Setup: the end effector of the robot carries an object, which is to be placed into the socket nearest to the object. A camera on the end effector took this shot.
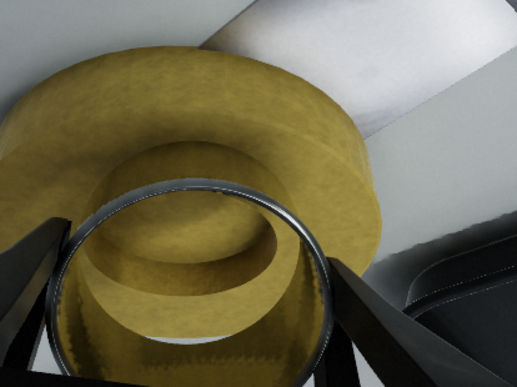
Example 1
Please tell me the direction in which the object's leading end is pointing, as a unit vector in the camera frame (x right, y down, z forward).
[-0.09, -0.24, 0.97]

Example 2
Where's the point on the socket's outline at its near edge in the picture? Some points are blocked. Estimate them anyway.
[183, 188]

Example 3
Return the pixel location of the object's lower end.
[190, 247]

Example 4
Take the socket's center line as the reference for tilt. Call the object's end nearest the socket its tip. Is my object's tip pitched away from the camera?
Yes.

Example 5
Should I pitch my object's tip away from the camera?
No.

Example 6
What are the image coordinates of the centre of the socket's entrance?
[181, 247]

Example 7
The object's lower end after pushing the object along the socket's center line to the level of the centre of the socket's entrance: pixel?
[192, 193]

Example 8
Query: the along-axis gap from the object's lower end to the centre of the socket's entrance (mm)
19.3 mm

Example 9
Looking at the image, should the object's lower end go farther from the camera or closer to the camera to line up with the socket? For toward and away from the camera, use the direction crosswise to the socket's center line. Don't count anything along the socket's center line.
farther

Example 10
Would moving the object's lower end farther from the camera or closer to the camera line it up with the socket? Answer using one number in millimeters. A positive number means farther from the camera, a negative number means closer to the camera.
30.5

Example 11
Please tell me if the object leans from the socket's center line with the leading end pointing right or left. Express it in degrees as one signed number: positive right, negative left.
-2
